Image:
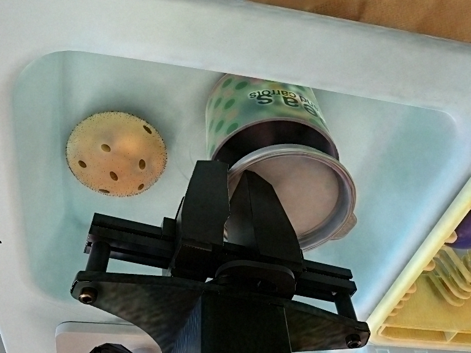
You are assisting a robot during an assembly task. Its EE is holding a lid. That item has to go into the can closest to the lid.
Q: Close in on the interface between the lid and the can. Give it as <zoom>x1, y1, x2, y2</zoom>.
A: <zoom>170, 20, 410, 260</zoom>
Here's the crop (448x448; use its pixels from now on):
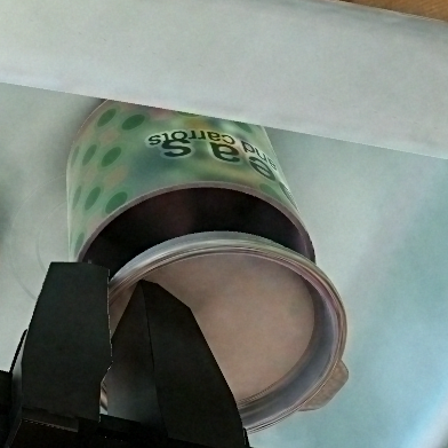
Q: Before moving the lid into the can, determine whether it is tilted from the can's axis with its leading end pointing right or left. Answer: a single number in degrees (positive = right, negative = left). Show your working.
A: Leading end at [207, 327]
10 mm back along its center line: [213, 354]
If it were straight, that would be at [214, 355]
The difference has a component of 0.3 px left
At about 4.18 px/mm, that's 0.3 / 4.18 = 0.1 mm
Its back end leans asin(0.1 / 10) = 1° that way, so its leading end points right
Answer: 1
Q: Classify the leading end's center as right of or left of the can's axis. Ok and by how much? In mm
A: 1.3 mm right
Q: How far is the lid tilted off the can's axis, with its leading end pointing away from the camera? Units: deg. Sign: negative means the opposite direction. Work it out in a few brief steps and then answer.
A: If it were straight, the lid would be seen about 43° from end-on
It's seen about 42° from end-on
Its back end leans 43 - 42 = 1° toward the camera, so its leading end points away from the camera
Answer: 1
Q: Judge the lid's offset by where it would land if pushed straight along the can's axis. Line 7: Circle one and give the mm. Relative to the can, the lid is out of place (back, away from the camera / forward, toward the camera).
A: Back, away from the camera, 5.3 mm
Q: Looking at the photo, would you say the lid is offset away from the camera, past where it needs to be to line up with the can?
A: Yes
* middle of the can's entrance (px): [193, 287]
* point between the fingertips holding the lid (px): [104, 313]
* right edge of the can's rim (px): [309, 262]
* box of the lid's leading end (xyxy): [91, 230, 324, 408]
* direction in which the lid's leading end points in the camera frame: [-0.06, -0.62, 0.78]
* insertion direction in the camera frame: [-0.07, -0.64, 0.77]
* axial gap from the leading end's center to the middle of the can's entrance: 9.9 mm
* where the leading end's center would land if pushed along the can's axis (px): [202, 301]
